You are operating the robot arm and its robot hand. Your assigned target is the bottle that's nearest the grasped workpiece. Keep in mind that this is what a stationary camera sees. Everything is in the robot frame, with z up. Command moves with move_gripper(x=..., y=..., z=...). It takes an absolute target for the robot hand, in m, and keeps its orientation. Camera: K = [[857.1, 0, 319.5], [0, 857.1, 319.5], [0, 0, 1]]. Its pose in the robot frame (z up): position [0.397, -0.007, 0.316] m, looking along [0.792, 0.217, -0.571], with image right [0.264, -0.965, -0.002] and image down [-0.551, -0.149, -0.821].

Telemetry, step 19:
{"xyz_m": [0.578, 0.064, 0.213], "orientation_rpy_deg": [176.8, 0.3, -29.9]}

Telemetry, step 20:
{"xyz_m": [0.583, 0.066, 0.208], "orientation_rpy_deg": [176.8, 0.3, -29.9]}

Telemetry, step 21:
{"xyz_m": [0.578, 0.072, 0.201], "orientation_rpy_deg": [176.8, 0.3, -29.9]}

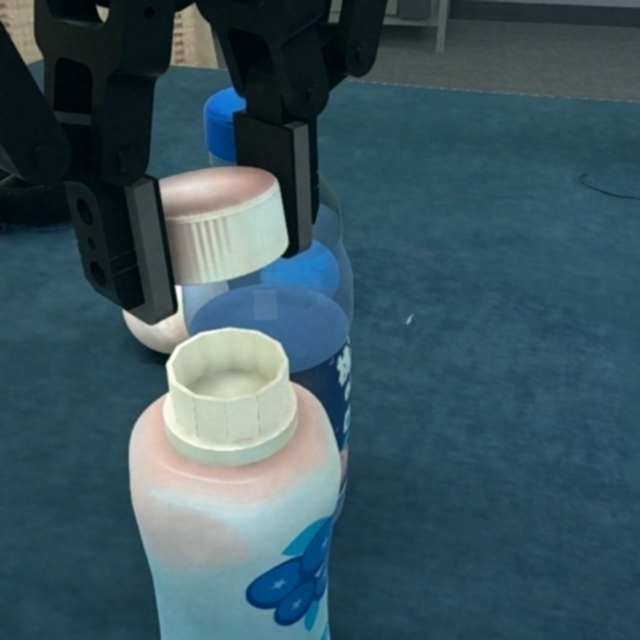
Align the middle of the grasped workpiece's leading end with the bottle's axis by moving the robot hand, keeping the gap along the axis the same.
move_gripper(x=0.576, y=0.070, z=0.201)
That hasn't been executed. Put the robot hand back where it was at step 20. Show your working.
Now at [0.578, 0.072, 0.201]
Move by [0.005, -0.006, 0.007]
x: 0.578 + 0.005 = 0.583
y: 0.072 - 0.006 = 0.066
z: 0.201 + 0.007 = 0.208
Answer: move_gripper(x=0.583, y=0.066, z=0.208)
